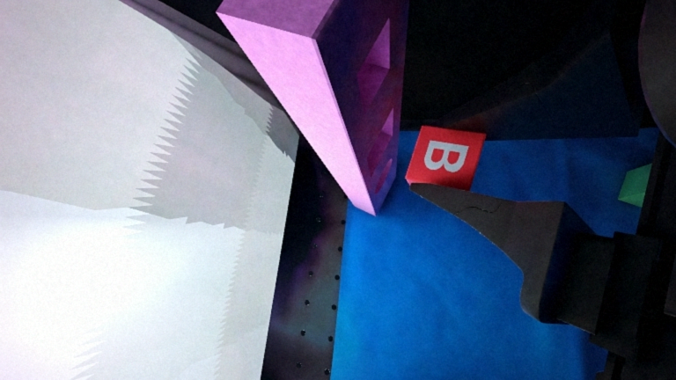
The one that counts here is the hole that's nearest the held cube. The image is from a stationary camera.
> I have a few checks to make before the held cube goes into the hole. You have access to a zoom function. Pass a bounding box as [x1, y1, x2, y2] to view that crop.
[330, 30, 510, 210]
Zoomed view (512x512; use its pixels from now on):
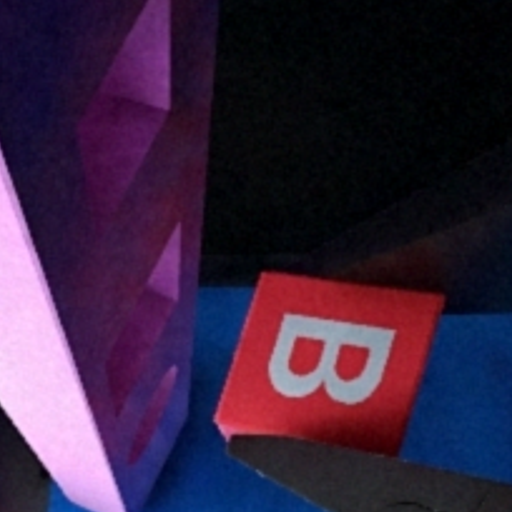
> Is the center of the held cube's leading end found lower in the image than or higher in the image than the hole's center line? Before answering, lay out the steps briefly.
Leading end at (247,371), hole at (145,327)
Gap along the axis ≈ 21.5 mm
Pushed straight in, it lands at (148,332)
Its miss has a component of 3.9 px toward the bottom of the picture
Scale that way ≈ 4.98 px/mm
Offset = 3.9 / 4.98 = 0.8 mm
Answer: Lower
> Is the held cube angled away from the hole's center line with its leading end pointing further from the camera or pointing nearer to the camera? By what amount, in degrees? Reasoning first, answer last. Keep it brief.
If it were straight, the held cube would be seen about 87° from end-on
It's seen about 79° from end-on
Its back end leans 87 - 79 = 8° nearer to the camera, so its leading end points further from the camera
Answer: 8 degrees further
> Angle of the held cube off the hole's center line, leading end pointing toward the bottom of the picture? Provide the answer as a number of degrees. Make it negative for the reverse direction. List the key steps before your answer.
Leading end at (247,371)
20 mm back along its center line: (354,392)
If it were straight, that would be at (347,410)
The difference has a component of 19.4 px toward the top of the picture
At about 5.46 px/mm, that's 19.4 / 5.46 = 3.6 mm
Its back end leans asin(3.6 / 20) = 10° that way, so its leading end points toward the bottom of the picture
Answer: 10
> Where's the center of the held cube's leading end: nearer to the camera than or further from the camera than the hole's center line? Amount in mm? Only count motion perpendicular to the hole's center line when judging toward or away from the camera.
Unclear from this view: somewhere between 3.0 mm further and 13.0 mm further. I'd look again from closer, or from another side.
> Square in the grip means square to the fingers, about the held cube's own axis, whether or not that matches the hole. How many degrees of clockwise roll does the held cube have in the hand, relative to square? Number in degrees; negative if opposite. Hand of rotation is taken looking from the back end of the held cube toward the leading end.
0
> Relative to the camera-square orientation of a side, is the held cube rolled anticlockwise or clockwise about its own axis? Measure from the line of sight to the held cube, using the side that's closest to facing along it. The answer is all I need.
Clockwise
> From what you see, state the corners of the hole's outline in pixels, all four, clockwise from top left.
(180,218), (178,298), (116,418), (104,364)
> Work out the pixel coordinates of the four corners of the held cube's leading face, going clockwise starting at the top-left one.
(261,268), (275,330), (234,457), (212,421)
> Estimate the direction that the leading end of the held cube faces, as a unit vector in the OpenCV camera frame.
[-0.85, -0.25, 0.45]
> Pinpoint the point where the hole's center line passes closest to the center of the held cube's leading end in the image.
(247,367)
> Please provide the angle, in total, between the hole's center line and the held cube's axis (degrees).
13
